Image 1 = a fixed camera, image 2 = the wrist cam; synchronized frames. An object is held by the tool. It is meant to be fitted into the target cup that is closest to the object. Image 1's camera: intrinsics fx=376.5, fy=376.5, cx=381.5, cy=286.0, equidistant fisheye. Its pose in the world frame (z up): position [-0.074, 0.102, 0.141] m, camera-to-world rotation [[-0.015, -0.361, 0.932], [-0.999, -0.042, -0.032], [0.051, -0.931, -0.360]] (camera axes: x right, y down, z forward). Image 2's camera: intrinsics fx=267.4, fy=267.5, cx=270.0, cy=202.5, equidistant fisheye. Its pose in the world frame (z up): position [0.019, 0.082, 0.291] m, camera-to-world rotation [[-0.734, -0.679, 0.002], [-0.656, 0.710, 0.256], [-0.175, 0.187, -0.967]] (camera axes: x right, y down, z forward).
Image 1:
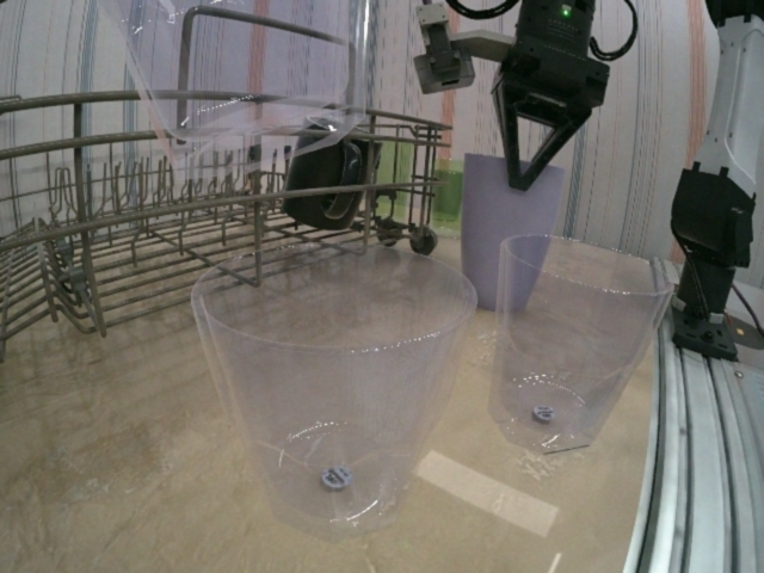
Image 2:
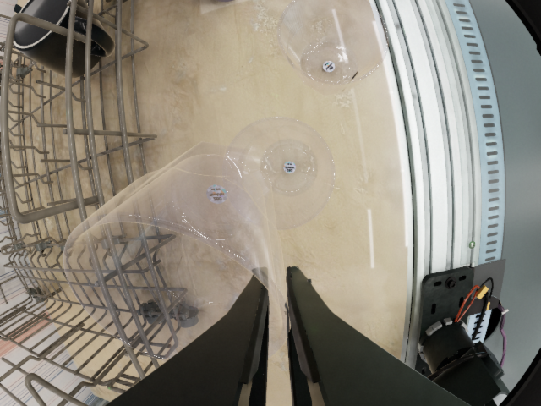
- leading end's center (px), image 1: (265, 137)
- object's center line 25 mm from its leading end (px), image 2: (207, 214)
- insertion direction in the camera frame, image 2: [0.18, -0.19, 0.97]
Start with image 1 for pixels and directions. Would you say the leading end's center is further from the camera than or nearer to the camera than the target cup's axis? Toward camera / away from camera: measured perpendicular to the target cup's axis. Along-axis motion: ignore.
further
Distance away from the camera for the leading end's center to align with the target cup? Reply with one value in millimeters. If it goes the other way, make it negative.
-21
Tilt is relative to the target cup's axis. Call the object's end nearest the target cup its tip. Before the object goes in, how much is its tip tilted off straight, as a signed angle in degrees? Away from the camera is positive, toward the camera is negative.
+16°
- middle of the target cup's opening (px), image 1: (334, 277)
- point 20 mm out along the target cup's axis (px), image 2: (272, 176)
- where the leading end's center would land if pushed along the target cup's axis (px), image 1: (267, 258)
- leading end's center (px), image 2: (217, 191)
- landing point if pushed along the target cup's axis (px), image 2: (237, 183)
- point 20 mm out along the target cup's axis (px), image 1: (335, 210)
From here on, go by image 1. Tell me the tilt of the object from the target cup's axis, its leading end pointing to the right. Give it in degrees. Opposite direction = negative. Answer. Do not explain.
+13
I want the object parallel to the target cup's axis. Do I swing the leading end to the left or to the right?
left
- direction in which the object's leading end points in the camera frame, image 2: [0.04, -0.51, 0.86]
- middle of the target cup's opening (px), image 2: (276, 174)
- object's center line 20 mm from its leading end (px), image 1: (251, 78)
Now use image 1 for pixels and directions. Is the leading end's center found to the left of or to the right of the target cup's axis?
left
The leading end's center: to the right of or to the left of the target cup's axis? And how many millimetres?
21 mm left
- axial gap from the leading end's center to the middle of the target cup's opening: 40 mm
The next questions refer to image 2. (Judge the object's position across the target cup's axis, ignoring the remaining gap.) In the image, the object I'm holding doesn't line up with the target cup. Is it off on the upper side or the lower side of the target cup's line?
lower
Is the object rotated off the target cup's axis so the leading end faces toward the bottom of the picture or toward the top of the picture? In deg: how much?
20° up
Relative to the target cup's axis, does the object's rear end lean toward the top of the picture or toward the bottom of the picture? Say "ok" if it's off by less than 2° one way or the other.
down
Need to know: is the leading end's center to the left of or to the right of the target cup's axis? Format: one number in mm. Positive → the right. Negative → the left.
-29
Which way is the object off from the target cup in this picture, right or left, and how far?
Left, 29 mm
